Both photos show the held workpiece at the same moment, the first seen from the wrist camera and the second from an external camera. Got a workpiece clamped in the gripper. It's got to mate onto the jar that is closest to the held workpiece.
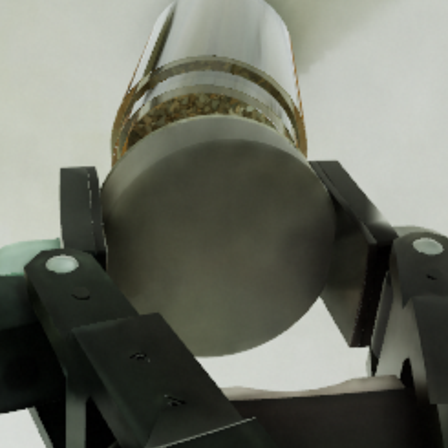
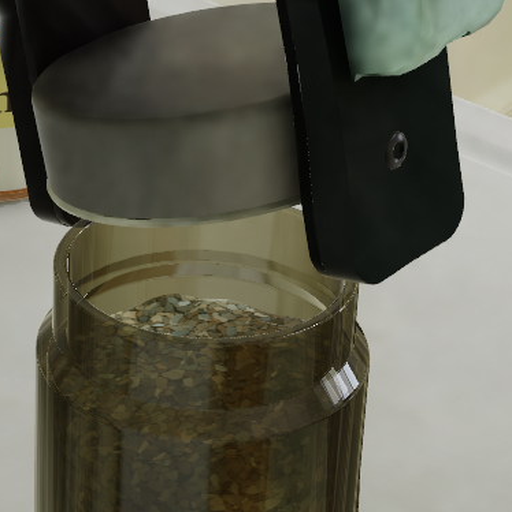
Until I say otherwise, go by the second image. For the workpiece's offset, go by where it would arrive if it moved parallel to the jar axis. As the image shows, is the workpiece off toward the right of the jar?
Yes
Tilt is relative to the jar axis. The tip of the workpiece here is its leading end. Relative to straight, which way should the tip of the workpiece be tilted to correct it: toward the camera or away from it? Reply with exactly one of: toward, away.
away
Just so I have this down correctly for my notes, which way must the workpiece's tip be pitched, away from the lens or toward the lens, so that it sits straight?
Away
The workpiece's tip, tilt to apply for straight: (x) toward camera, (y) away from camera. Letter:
y
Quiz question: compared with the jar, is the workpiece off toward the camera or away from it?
Away from it
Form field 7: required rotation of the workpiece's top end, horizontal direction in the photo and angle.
Right, 12°
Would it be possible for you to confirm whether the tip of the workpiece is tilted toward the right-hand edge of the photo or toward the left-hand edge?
It is tilted toward the right-hand edge.
